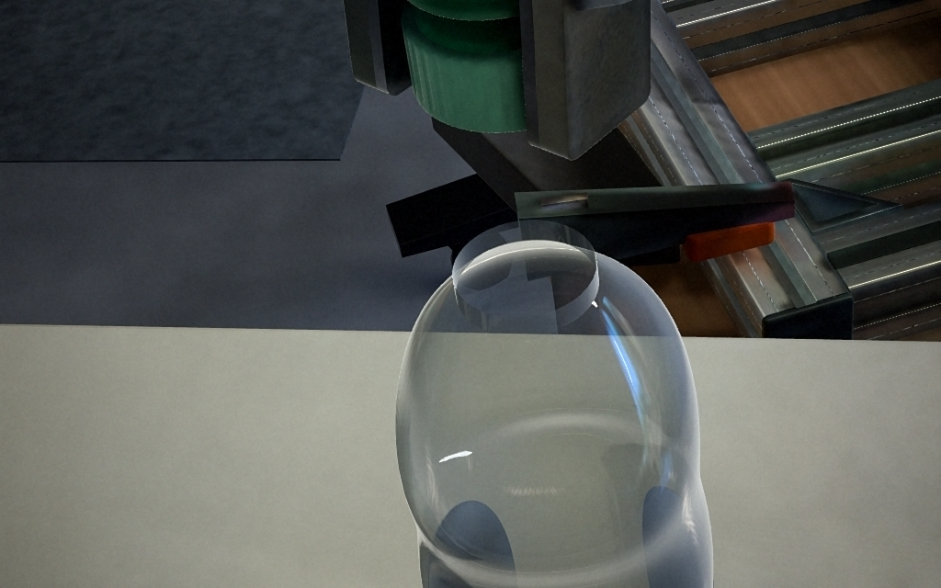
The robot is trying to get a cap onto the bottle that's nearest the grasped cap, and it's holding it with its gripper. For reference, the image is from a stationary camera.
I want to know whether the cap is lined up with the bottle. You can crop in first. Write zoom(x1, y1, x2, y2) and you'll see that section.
zoom(260, 0, 740, 480)
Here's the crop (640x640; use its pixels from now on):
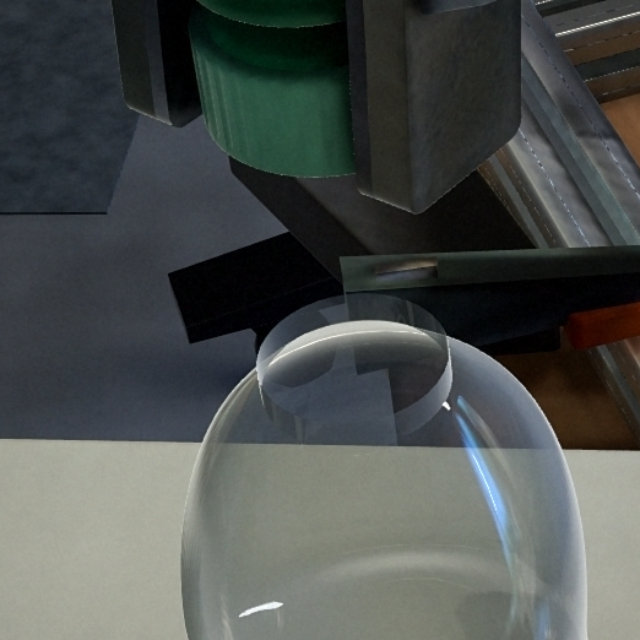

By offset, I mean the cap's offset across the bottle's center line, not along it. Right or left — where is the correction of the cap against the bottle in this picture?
Left

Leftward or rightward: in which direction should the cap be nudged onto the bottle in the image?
Leftward

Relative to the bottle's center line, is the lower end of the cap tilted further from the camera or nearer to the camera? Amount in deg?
0°

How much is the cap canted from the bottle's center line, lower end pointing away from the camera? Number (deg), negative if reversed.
0

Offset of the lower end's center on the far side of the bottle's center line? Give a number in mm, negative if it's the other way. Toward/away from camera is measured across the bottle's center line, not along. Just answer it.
5.9

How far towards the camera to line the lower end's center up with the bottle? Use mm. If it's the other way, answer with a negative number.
5.9

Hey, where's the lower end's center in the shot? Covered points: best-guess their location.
x=334, y=96

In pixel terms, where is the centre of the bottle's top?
x=356, y=382

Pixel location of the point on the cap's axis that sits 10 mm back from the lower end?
x=323, y=21

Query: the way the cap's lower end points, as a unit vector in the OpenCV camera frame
[0.14, 0.73, 0.67]

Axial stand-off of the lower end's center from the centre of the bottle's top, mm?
37.8 mm

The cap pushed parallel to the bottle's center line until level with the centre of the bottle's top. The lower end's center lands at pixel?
x=369, y=347

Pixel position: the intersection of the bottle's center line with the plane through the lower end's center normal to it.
x=319, y=129
